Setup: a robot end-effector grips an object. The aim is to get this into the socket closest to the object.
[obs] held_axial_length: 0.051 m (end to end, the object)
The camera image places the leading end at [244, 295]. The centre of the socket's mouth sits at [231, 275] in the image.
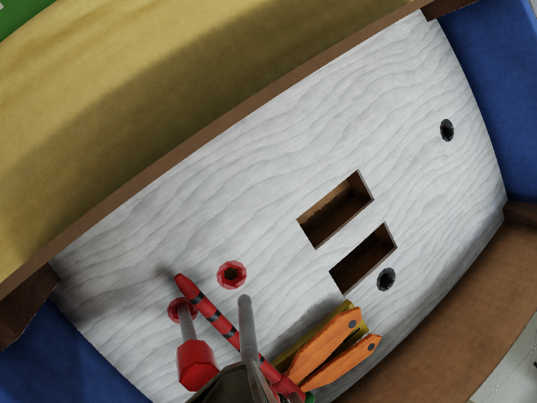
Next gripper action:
Tilt the object's rear end 12° right and 8° up in the image, pivoting on its leading end. Move the object 0.5 mm left and 2.0 mm up in the image. Then push it straight in.
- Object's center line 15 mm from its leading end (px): [246, 325]
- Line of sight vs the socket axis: 23°
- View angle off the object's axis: 31°
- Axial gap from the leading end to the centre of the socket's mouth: 13.2 mm
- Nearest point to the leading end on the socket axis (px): [242, 289]
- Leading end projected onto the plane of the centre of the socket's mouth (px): [233, 280]
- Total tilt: 15°
